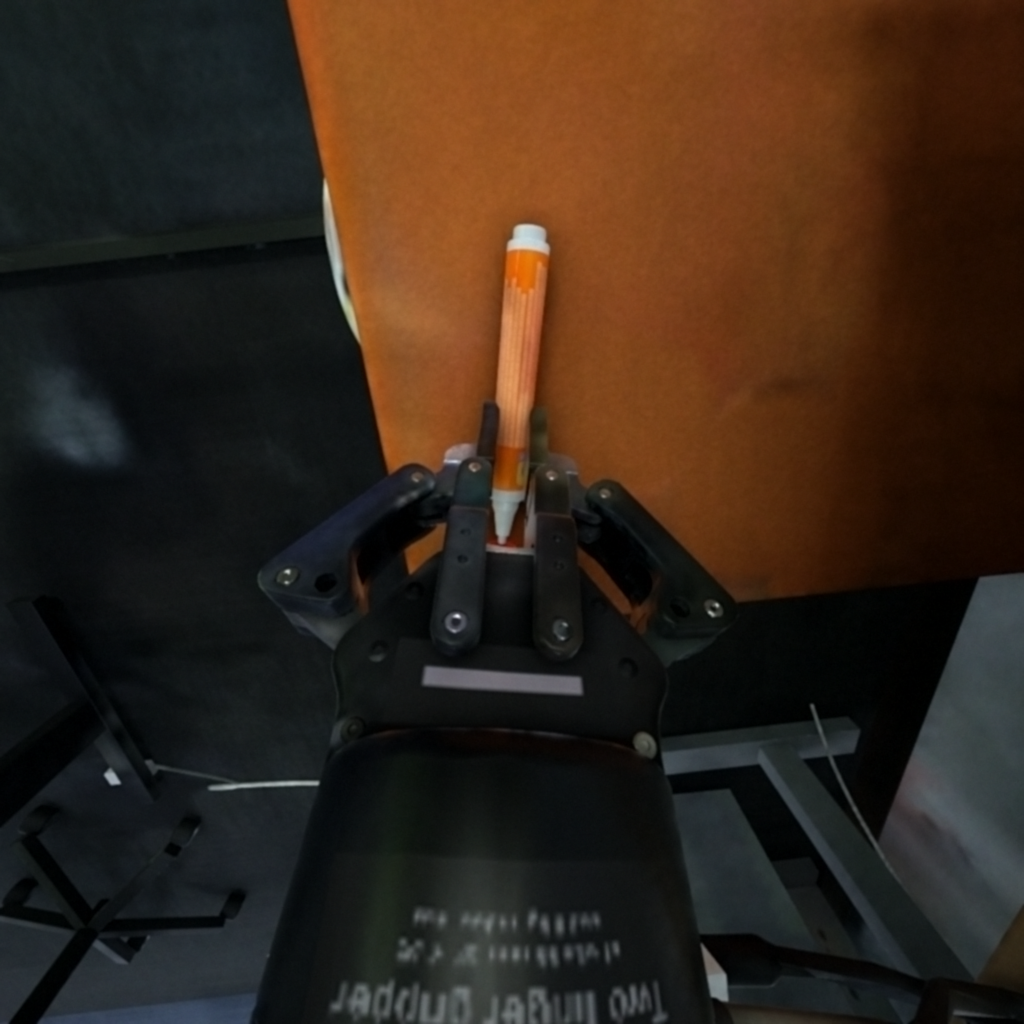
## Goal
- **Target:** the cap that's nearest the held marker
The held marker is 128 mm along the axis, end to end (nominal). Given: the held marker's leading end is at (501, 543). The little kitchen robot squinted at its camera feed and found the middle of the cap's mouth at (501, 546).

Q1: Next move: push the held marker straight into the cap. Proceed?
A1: Yes. It's lined up and straight, so guide it straight in.
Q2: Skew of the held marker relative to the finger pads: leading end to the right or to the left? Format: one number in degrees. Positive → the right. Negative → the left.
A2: 1
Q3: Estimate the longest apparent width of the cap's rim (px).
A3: 26 px
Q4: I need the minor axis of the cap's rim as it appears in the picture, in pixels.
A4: 11 px
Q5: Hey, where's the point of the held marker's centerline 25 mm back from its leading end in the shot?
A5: (506, 494)
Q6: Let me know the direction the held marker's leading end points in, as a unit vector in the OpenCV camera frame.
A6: [-0.09, 0.93, 0.35]
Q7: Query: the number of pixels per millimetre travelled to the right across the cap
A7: 2.0
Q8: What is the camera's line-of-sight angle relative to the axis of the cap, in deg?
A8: 65°
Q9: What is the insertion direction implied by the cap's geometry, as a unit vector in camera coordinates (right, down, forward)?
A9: [-0.10, 0.93, 0.34]
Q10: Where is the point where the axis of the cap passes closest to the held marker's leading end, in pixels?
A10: (502, 542)
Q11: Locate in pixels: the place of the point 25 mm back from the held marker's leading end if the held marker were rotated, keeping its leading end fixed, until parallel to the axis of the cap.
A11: (506, 494)
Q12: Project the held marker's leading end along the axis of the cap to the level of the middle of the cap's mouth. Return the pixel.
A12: (501, 548)
